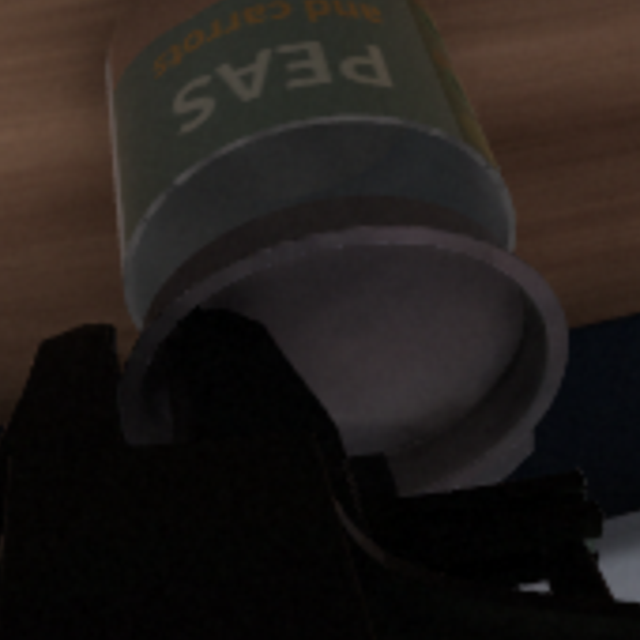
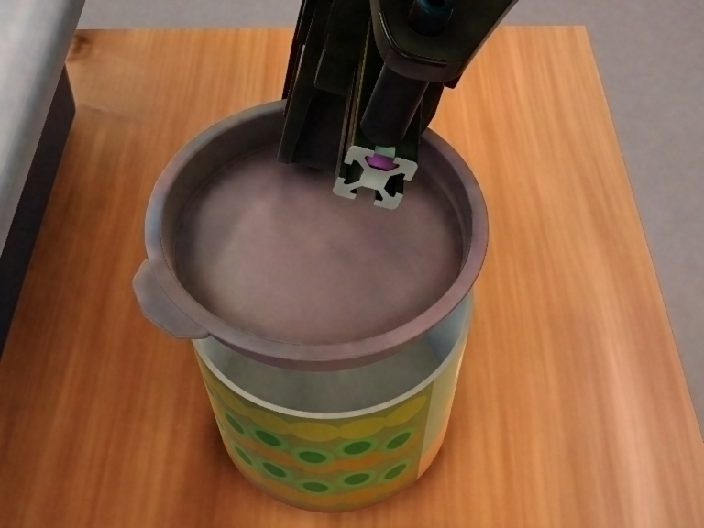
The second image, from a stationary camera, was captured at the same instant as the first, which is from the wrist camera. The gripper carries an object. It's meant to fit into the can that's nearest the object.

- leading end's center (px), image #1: (336, 342)
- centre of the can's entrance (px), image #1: (323, 269)
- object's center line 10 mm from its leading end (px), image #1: (347, 391)
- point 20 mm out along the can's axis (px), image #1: (347, 364)
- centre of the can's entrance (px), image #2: (328, 286)
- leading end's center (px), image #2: (318, 244)
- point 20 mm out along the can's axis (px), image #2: (326, 228)
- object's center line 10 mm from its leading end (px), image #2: (318, 212)
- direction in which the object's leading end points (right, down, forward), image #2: [-0.03, 0.60, 0.80]
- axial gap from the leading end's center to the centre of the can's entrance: 14 mm
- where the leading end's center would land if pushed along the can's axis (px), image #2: (320, 283)
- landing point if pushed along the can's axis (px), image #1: (320, 278)
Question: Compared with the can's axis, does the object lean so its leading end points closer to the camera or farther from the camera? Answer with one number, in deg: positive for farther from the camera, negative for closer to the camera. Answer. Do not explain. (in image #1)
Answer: 2
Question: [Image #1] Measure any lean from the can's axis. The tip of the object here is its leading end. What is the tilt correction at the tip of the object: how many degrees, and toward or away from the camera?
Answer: 2° toward the camera
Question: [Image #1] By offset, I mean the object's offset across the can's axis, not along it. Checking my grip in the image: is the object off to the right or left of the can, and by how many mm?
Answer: Left, 1 mm
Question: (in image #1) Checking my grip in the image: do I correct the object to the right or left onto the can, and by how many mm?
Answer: Right, 1 mm
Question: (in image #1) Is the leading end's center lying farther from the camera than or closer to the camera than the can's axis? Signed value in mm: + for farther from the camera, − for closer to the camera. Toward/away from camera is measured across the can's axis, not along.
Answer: 2
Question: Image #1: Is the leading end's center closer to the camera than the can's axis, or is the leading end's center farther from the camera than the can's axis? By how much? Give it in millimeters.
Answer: farther, 2 mm
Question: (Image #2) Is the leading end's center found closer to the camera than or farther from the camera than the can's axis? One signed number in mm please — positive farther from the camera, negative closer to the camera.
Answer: 1
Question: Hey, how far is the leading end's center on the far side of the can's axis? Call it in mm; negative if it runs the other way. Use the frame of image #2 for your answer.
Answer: 1
